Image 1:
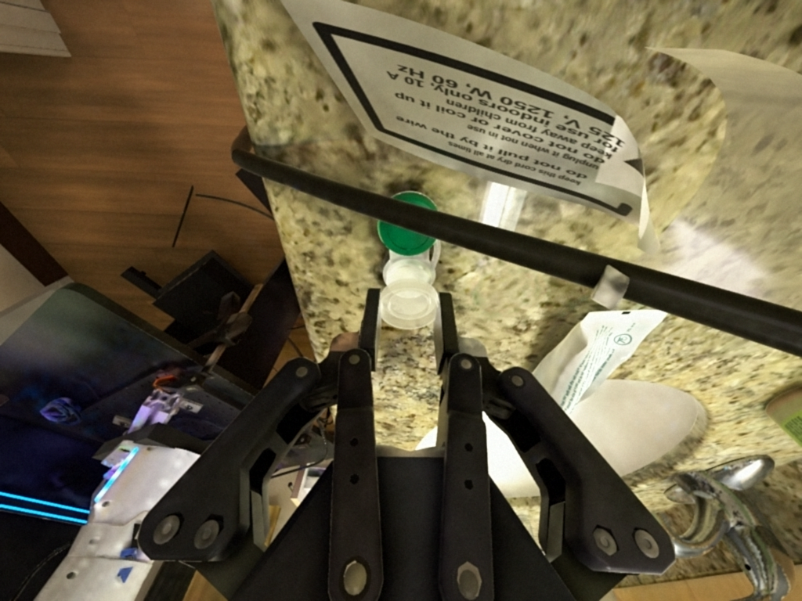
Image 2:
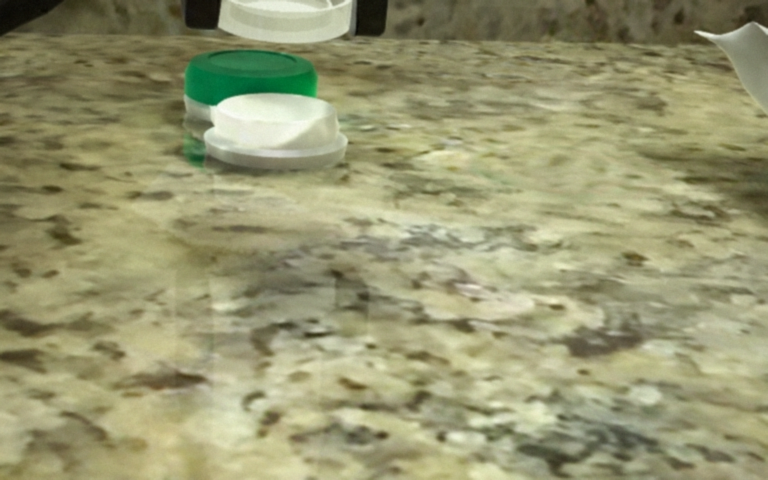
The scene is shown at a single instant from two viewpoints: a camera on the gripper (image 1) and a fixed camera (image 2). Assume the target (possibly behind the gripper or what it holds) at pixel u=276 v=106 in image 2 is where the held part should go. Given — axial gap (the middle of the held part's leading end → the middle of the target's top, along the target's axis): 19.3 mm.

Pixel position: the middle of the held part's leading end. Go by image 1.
[409, 300]
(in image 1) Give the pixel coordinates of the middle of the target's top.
[408, 282]
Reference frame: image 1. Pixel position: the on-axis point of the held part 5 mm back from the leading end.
[408, 307]
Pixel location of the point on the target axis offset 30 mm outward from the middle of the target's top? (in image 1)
[407, 316]
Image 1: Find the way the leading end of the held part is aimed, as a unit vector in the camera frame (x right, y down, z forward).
[0.04, -0.72, 0.70]
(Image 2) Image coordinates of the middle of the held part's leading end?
[280, 20]
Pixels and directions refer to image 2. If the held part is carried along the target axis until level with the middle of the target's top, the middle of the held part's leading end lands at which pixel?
[277, 104]
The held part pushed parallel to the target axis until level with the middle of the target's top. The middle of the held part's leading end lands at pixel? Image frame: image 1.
[409, 279]
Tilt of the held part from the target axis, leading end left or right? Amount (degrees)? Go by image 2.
left, 1.0°
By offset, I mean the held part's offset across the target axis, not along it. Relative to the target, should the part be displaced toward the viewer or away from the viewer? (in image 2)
Toward the viewer
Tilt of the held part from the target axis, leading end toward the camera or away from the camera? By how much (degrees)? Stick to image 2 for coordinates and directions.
away, 6.3°
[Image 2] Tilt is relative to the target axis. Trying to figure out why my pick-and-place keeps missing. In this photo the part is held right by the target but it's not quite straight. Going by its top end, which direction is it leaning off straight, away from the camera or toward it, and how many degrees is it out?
Toward the camera, 6.3°
